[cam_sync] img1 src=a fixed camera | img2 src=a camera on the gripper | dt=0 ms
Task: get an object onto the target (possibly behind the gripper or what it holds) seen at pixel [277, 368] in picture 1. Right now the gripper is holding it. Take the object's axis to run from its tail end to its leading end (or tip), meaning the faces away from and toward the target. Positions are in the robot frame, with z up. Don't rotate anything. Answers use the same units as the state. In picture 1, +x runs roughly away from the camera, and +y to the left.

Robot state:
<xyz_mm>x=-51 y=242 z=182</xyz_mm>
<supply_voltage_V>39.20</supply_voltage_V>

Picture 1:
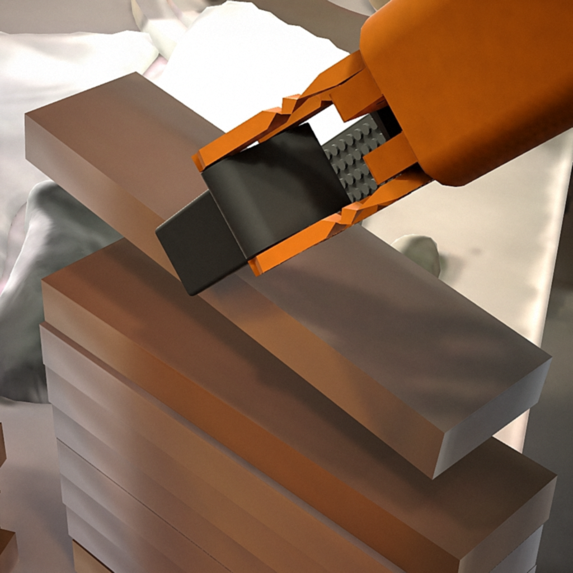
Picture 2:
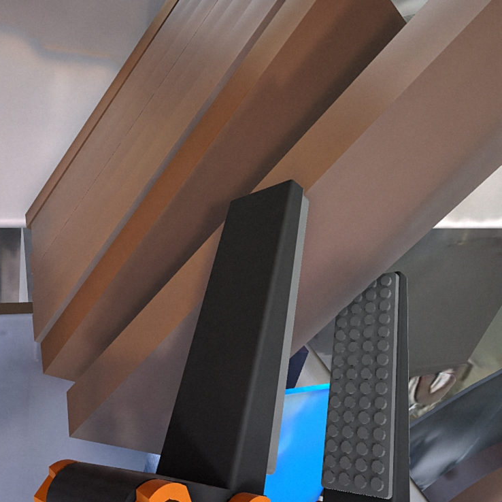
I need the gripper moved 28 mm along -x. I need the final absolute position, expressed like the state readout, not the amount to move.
x=-79 y=242 z=182
